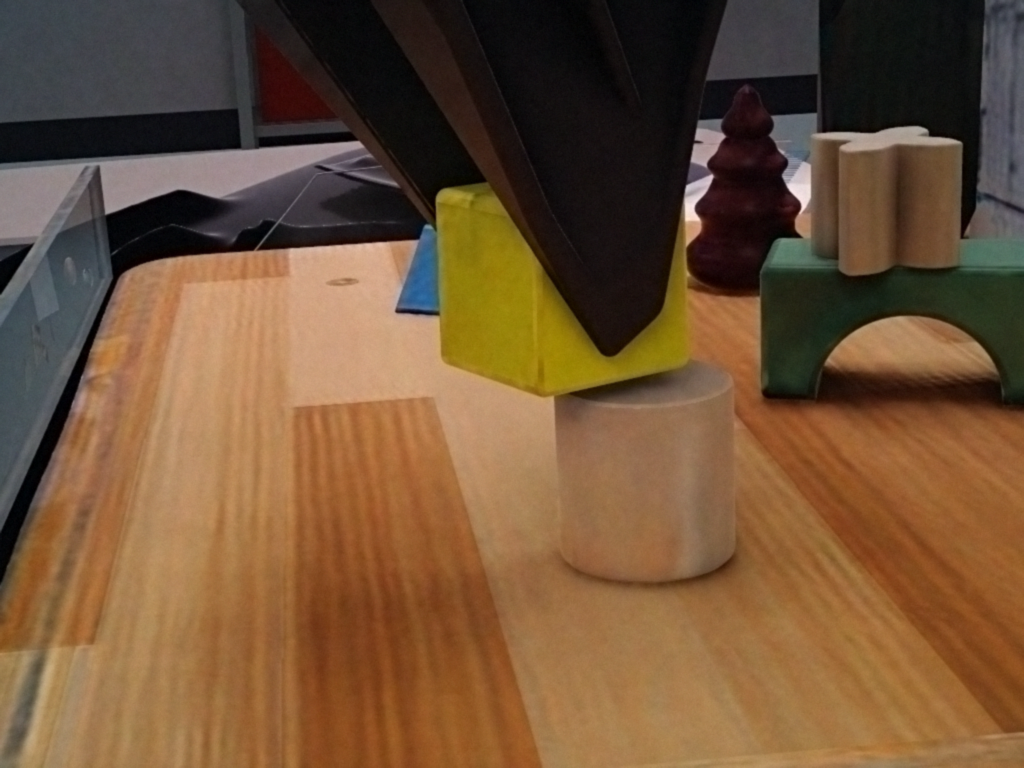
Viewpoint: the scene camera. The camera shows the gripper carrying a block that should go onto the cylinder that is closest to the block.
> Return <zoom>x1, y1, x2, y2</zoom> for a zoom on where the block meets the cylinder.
<zoom>290, 150, 790, 650</zoom>
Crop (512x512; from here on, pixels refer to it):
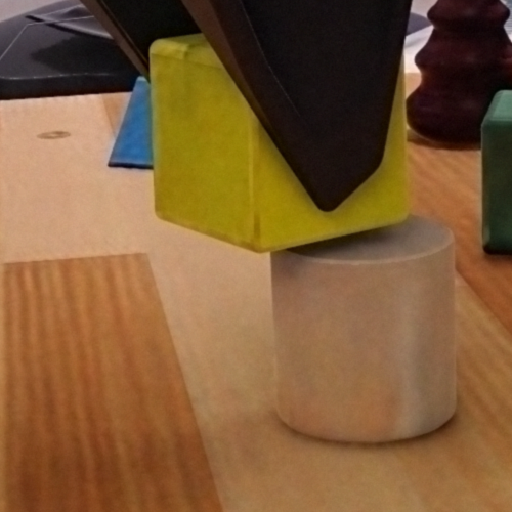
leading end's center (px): (280, 221)
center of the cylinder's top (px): (361, 233)
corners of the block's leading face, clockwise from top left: (152, 220), (302, 190), (411, 222), (255, 257)
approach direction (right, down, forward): [0.04, 0.96, 0.28]
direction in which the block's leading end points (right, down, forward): [0.05, 0.97, 0.26]
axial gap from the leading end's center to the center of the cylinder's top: 2.2 mm
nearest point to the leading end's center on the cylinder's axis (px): (361, 220)
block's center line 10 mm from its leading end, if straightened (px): (278, 159)
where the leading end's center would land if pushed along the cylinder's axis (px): (280, 234)
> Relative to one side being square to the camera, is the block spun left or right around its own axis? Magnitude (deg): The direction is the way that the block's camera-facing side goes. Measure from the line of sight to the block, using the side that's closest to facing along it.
right, 34 degrees
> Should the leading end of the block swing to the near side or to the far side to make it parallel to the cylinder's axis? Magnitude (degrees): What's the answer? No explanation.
far side, 1 degree
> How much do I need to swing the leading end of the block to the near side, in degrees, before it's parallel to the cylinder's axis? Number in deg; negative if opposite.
-1
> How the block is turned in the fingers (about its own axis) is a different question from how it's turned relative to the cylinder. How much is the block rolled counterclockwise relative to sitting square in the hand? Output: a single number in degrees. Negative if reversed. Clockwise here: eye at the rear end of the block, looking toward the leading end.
5
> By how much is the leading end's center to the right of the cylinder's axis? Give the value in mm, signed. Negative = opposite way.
-12.7
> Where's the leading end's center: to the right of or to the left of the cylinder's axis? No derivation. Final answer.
left
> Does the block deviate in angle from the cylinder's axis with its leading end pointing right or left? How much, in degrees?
0 degrees
